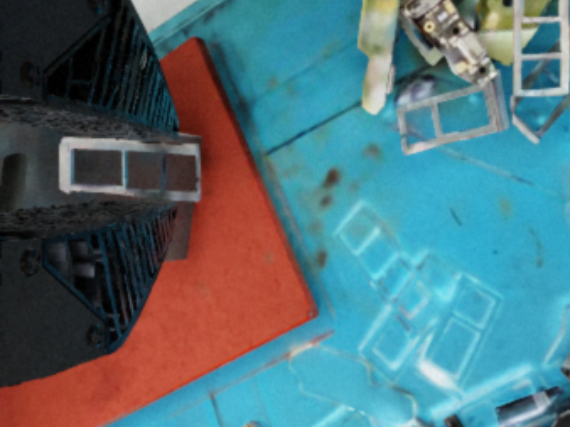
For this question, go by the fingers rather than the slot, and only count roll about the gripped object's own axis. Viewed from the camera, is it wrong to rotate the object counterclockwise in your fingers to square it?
Yes

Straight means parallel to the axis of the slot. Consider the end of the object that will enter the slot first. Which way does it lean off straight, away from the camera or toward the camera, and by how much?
Toward the camera, 19°

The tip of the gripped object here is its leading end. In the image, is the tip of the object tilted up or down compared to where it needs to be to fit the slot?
down

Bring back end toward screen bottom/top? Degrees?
Toward screen bottom, 9°

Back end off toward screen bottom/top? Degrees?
Toward screen top, 9°

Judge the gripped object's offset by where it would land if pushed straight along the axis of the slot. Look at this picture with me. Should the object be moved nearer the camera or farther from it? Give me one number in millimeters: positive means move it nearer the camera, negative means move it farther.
+6.7 mm

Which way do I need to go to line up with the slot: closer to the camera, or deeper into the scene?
Closer to the camera.

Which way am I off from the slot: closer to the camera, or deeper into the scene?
Deeper into the scene.

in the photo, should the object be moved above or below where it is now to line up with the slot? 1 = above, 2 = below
2
